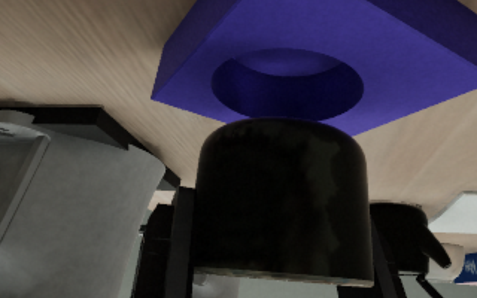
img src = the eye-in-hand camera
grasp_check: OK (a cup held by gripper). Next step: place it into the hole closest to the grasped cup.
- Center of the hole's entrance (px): [285, 92]
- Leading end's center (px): [282, 142]
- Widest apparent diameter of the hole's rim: 153 px
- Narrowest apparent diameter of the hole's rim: 75 px
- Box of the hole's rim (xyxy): [211, 48, 364, 123]
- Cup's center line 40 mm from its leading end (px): [277, 265]
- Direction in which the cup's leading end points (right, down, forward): [0.07, -0.87, 0.48]
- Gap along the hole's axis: 23 mm
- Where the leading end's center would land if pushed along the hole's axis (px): [284, 87]
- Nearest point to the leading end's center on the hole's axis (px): [284, 146]
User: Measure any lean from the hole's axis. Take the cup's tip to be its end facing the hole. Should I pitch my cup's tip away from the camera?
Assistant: Yes.
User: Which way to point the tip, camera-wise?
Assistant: Away from the camera.
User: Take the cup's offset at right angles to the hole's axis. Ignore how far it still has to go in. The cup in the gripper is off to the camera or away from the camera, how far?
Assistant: To the camera, 4 mm.
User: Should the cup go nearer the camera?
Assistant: No
